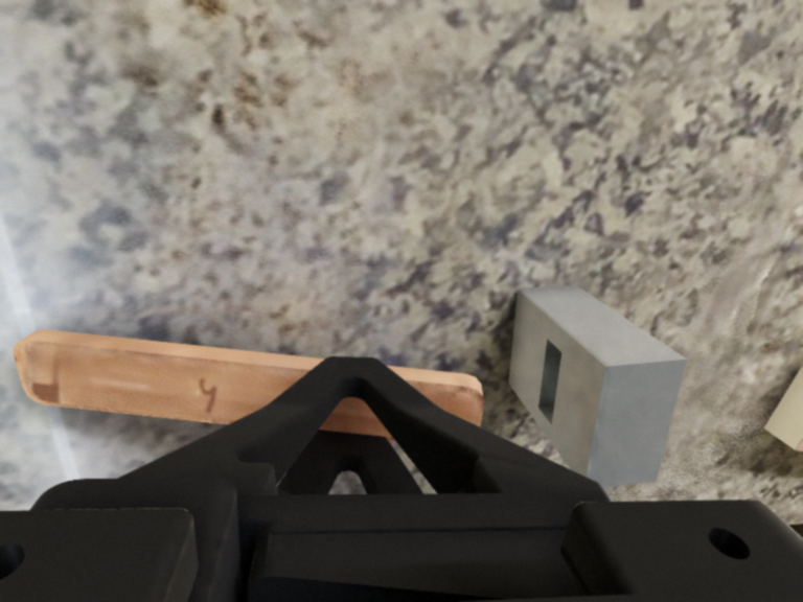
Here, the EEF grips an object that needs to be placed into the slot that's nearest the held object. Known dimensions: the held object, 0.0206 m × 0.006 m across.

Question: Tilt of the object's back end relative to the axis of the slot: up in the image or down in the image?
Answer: Up
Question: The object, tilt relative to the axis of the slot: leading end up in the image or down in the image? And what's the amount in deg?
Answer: Down, 12°
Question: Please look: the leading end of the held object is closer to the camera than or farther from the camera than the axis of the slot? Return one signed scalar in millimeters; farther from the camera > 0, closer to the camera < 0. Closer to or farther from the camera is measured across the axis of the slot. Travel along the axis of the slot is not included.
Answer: -2.8
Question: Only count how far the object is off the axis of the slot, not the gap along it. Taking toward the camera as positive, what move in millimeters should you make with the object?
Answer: -2.8 mm
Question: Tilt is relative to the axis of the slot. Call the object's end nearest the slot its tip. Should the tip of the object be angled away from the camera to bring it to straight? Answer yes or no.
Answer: yes
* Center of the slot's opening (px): [549, 381]
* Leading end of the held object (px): [480, 414]
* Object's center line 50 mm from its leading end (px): [296, 394]
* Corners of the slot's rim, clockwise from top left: [547, 338], [561, 352], [551, 425], [538, 407]
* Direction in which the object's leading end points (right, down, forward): [0.99, 0.10, -0.02]
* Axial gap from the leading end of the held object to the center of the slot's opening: 22.5 mm
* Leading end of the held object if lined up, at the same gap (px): [473, 389]
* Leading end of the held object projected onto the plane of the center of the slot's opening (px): [557, 406]
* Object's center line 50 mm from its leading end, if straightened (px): [291, 433]
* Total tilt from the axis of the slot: 14°
